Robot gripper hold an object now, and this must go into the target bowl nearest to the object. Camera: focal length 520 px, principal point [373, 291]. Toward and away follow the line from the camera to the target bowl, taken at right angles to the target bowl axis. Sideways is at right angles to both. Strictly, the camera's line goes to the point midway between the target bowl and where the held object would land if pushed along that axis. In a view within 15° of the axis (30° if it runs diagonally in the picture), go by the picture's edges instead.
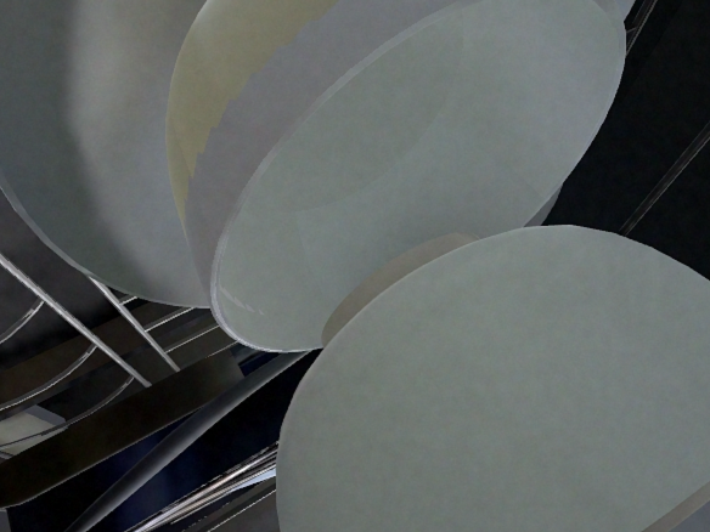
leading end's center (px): [403, 296]
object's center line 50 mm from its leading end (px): [523, 467]
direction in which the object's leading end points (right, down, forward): [-0.52, -0.77, 0.37]

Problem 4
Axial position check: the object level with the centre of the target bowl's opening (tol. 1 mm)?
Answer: no
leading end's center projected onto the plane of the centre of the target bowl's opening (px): [382, 267]

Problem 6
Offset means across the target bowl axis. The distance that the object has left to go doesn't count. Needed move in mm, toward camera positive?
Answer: 10 mm
